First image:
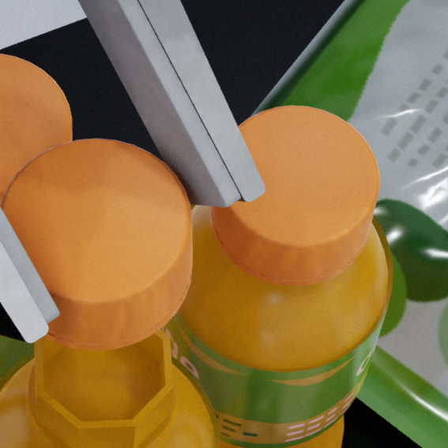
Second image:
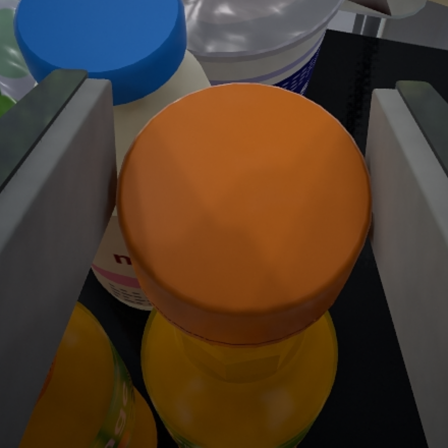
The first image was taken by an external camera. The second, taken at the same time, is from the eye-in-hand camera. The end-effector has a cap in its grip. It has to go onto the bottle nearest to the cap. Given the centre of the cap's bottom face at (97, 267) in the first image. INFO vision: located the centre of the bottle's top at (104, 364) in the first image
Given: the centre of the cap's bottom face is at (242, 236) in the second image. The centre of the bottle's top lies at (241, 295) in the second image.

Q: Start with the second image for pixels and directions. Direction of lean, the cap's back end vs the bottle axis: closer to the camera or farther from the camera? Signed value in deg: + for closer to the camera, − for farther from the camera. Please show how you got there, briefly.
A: If it were straight, the cap would be seen about 24° from end-on
It's seen about 20° from end-on
Its back end leans 24 - 20 = 4° closer to the camera, so its bottom points farther from the camera
Final answer: 4
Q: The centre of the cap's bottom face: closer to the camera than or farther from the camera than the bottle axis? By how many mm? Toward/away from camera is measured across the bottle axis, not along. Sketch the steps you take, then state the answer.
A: The second image: bottom at (242, 236), bottle at (241, 295)
The first image: bottom at (97, 267), bottle at (104, 364)
Let g be the gap along the axis, d the offset away from the second image's camera, and s the offset to the right in the second image
s ≈ 0.0 mm
In the second image it looks 8.5 mm out along the axis: 0.32 g + 0.95 d = 8.5
In the first image it looks 16.6 mm out along the axis: 0.4 g - 0.71 d - 0.58 s = 16.6
Solving: g = 35.9 mm, d = -3.1 mm
Final answer: Closer, 3.1 mm
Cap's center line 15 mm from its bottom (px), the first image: (95, 225)
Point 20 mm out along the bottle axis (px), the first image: (106, 319)
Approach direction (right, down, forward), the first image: [-0.14, 0.46, 0.88]
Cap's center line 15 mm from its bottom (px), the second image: (245, 195)
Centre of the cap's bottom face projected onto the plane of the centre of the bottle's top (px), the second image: (241, 311)
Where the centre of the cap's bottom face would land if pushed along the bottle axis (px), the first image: (93, 352)
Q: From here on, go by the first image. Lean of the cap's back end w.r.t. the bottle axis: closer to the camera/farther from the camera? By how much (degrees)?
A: Farther, 2°
